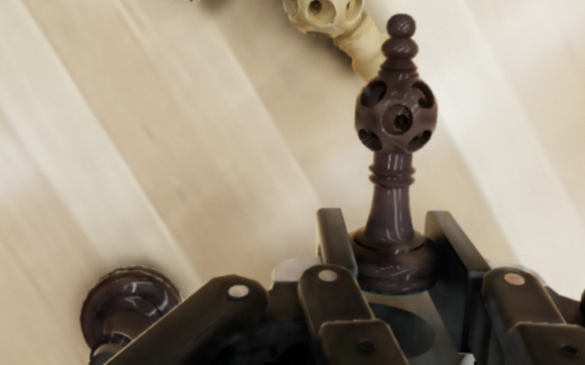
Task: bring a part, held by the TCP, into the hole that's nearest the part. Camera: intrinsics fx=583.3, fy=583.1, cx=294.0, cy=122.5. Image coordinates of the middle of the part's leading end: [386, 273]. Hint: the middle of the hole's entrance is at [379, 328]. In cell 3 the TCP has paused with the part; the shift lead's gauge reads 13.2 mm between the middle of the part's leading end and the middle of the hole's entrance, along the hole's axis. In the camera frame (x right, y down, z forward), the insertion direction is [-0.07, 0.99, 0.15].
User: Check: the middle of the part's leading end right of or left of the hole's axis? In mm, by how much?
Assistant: 0.6 mm right

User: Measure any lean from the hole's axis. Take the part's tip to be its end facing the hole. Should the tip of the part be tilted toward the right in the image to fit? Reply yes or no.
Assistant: no

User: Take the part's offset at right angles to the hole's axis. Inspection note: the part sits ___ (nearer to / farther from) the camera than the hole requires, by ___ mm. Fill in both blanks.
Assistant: Farther from, 5.6 mm

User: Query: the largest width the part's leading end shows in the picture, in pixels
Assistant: 106

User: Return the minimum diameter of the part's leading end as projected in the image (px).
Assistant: 43

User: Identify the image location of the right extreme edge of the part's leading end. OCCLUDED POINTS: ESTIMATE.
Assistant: [440, 277]

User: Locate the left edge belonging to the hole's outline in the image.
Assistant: [323, 319]

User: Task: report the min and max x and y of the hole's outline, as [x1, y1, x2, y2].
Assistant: [323, 302, 435, 358]

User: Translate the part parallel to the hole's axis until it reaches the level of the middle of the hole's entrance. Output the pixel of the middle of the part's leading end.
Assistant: [382, 318]

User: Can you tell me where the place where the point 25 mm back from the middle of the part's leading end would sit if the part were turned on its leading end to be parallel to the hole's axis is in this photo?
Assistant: [395, 183]
